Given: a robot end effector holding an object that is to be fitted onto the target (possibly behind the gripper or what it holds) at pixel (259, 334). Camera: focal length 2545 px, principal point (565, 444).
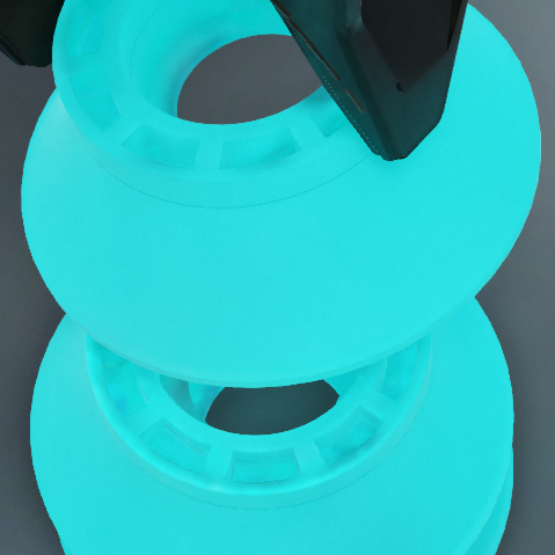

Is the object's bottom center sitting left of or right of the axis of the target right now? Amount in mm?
Right, 5.8 mm

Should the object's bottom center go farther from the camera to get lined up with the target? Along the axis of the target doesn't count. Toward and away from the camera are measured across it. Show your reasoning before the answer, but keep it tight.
Bottom at (281, 164), target at (259, 334)
Gap along the axis ≈ 11.9 mm
Pushed straight on, it lands at (287, 211)
Its miss has a component of 117.0 px farther from the camera
Scale that way ≈ 7.24 px/mm
Offset = 117.0 / 7.24 = 16.2 mm
So: No

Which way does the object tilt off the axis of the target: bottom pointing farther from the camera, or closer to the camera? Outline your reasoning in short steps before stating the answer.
If it were straight, the object would be seen about 30° from end-on
It's seen about 38° from end-on
Its upper end leans 38 - 30 = 8° farther from the camera, so its bottom points closer to the camera
So: Closer

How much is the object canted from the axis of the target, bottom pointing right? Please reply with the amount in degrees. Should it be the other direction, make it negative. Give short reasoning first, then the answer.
Bottom at (281, 164)
20 mm back along its center line: (246, 59)
If it were straight, that would be at (269, 76)
The difference has a component of 19.2 px left
At about 8.89 px/mm, that's 19.2 / 8.89 = 2.2 mm
Its upper end leans asin(2.2 / 20) = 6° that way, so its bottom points right
So: +6

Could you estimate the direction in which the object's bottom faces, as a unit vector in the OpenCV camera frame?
[0.10, 0.50, 0.86]

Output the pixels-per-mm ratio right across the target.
8.3

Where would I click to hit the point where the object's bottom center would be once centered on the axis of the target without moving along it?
(251, 290)

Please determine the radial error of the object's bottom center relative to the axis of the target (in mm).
17.2 mm

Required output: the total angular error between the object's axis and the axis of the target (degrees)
10 degrees
